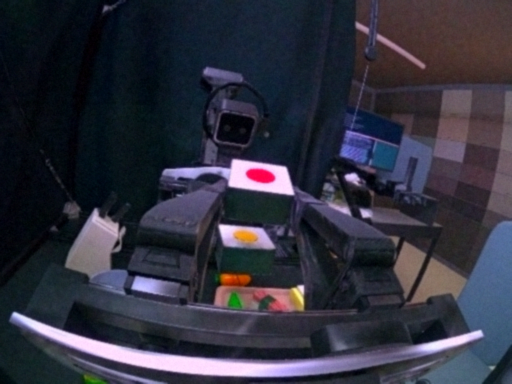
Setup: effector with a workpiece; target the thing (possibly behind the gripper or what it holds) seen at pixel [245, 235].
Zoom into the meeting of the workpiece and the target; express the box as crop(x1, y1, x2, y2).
crop(170, 170, 310, 310)
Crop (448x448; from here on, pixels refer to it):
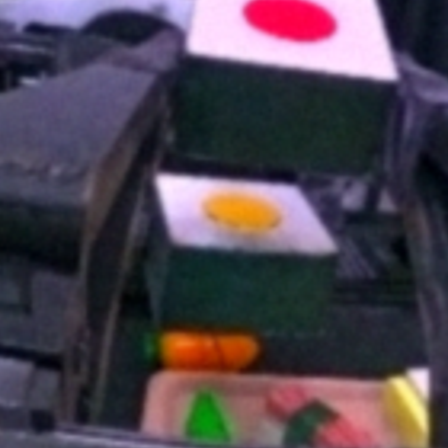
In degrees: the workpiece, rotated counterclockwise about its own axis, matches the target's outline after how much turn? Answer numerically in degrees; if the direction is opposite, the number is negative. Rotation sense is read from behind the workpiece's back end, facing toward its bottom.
10
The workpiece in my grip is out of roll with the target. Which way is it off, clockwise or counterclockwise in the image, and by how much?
Clockwise, by 10°.
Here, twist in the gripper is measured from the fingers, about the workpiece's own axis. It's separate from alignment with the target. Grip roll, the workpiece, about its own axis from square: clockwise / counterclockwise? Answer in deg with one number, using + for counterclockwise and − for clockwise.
0
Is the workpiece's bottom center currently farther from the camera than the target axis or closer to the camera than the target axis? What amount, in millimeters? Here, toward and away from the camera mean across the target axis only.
Closer, 11.7 mm
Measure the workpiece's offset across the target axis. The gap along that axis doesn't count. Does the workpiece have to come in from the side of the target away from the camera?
No
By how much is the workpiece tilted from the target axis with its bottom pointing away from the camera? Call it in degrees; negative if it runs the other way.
18
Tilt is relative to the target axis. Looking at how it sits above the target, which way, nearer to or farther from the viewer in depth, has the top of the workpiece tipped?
Toward the viewer
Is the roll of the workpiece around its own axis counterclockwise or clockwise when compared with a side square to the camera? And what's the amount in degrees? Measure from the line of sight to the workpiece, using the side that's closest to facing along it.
Counterclockwise, 7 degrees
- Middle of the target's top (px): (242, 210)
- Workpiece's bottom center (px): (271, 112)
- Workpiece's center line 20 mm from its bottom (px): (288, 25)
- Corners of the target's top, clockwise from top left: (151, 169), (298, 184), (346, 254), (169, 242)
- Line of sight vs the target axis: 67 degrees
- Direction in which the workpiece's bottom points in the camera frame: [-0.16, 0.85, 0.50]
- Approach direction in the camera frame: [-0.19, 0.96, 0.22]
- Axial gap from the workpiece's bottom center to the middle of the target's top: 27.4 mm
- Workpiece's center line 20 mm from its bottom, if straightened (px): (290, 16)
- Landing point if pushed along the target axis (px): (247, 232)
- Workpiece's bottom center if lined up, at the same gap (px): (264, 95)
